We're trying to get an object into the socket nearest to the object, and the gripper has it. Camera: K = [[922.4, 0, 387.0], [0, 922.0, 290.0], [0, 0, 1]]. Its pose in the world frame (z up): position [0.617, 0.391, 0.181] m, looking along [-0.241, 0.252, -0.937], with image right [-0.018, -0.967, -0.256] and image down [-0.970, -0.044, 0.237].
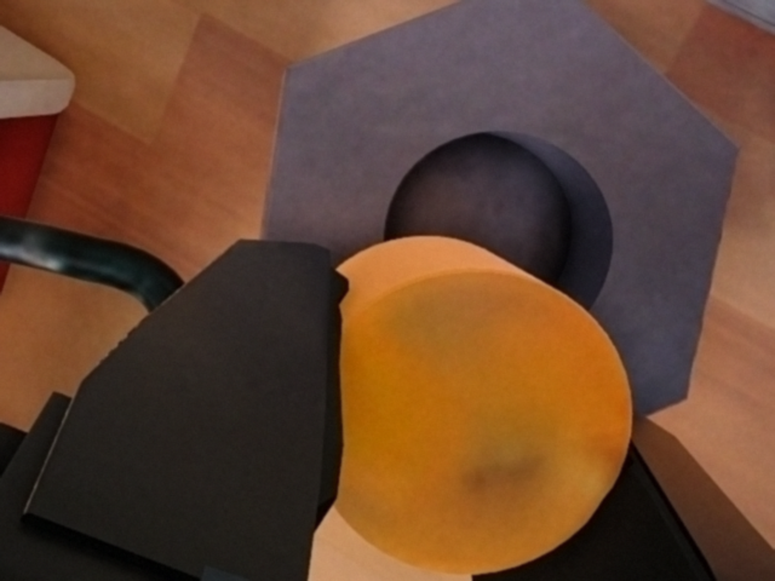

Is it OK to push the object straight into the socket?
No. Shift the object 11.0 mm right and 10.5 mm up in the image. Then push it straight in.
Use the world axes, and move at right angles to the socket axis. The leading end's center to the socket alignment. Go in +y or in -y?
-y
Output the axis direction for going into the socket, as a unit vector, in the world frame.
[-0.08, 0.38, -0.92]
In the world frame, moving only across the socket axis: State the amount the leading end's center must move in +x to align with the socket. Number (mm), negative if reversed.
10.1
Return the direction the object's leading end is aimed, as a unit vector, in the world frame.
[-0.06, 0.38, -0.92]
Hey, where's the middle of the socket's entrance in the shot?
[499, 243]
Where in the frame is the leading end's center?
[424, 353]
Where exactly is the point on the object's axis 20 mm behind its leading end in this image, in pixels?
[463, 409]
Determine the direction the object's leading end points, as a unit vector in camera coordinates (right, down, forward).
[-0.13, -0.18, 0.98]
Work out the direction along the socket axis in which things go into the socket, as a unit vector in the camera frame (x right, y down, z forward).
[-0.14, -0.16, 0.98]
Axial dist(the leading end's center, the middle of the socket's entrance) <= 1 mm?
No
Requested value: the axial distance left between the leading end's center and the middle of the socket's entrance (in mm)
10.9 mm
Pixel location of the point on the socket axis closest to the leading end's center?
[525, 254]
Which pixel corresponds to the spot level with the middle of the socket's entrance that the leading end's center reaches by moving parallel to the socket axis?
[408, 332]
